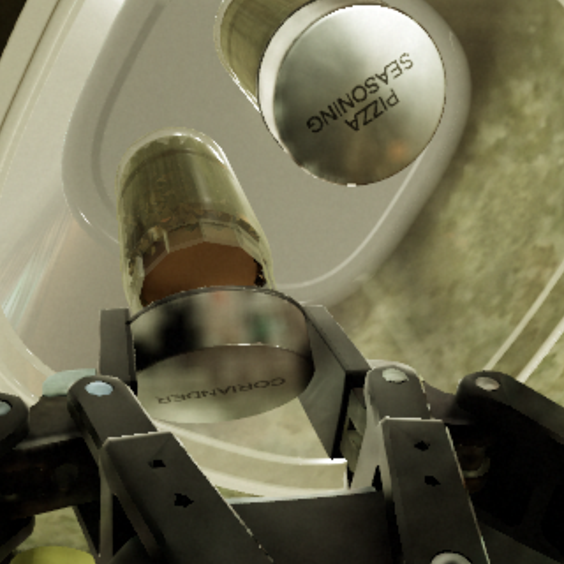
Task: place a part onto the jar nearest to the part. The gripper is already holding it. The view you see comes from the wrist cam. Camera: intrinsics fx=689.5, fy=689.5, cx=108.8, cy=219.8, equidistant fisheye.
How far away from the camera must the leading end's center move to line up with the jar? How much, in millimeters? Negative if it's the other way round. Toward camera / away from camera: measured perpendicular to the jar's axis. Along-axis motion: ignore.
-0.1

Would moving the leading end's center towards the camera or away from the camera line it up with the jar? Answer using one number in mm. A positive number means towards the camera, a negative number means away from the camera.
+0.1

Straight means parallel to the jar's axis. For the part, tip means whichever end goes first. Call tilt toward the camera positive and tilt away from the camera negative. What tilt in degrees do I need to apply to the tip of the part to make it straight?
-26°

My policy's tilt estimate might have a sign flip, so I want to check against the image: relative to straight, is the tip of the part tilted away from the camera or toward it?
The tip is tilted toward the camera.

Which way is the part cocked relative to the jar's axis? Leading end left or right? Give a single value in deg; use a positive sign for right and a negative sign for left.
+7

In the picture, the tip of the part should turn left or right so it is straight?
left

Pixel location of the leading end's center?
(213, 334)

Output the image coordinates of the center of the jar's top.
(206, 303)

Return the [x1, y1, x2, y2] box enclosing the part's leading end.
[119, 282, 307, 374]

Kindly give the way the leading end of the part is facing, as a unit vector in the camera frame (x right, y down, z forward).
[-0.01, -0.79, 0.62]

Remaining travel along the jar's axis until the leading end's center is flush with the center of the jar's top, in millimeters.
13.4 mm

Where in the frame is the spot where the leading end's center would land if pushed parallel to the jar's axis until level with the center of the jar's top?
(206, 303)

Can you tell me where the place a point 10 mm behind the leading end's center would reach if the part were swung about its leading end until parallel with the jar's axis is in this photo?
(220, 359)
